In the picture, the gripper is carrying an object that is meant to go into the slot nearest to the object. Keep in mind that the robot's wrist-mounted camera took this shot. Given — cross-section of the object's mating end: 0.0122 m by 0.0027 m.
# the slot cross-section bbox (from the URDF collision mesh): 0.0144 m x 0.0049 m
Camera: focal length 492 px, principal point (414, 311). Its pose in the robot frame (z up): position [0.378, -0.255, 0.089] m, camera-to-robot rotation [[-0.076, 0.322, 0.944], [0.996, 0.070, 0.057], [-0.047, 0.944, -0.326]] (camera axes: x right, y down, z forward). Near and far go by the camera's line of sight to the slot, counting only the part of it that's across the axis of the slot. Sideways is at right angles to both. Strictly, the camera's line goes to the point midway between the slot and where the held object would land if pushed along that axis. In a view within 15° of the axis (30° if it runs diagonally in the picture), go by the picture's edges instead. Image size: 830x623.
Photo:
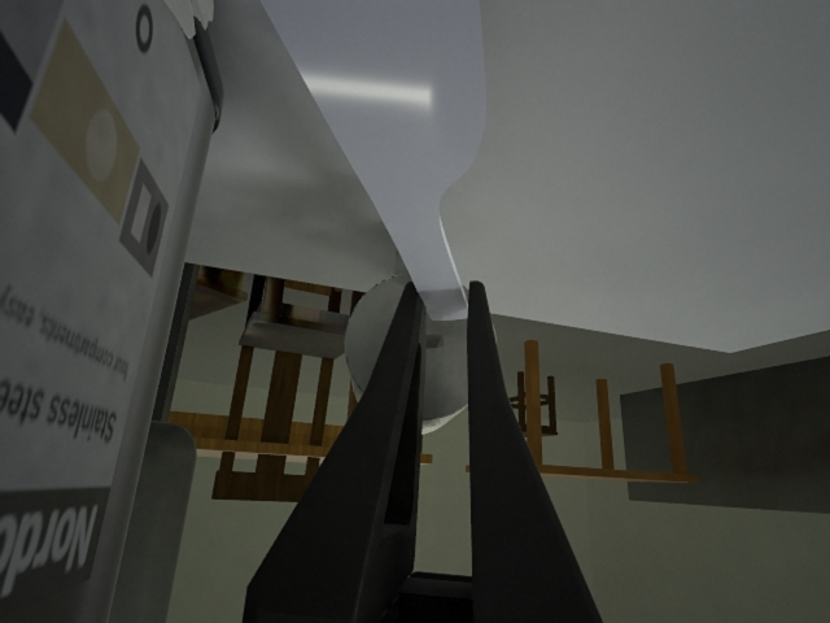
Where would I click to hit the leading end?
(450, 317)

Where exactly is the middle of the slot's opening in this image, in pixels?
(421, 341)

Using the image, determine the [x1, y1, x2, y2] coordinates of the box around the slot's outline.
[399, 333, 443, 349]

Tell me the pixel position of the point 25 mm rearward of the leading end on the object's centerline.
(445, 296)

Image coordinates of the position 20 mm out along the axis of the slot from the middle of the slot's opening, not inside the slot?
(427, 323)

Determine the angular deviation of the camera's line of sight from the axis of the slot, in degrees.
16

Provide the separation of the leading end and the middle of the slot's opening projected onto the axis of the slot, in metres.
0.0076

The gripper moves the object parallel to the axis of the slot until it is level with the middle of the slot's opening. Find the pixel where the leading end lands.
(447, 324)

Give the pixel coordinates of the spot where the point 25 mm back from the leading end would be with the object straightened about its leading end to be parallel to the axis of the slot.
(464, 288)

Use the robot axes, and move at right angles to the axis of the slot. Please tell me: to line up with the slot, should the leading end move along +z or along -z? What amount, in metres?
0.0065 m +z

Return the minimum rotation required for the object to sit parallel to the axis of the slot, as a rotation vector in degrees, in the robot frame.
[0, -6, -12]

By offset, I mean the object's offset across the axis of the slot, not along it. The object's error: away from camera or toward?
Away from the camera.

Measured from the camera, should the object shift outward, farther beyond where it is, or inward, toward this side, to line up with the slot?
Inward

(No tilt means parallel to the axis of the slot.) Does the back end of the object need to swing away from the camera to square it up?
Yes

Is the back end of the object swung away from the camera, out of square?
No

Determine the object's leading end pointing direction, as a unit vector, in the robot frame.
[0.97, 0.20, -0.10]

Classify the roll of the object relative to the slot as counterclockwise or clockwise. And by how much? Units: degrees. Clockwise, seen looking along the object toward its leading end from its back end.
1 deg clockwise

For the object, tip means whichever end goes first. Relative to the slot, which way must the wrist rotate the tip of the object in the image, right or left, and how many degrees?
Left, 9 degrees

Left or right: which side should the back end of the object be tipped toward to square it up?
Right

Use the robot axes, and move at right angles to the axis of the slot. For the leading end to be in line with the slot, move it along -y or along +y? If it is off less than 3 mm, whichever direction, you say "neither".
-y

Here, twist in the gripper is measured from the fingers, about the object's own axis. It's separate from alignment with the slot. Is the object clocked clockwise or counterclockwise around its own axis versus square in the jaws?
counterclockwise

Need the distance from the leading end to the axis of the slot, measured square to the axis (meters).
0.0106
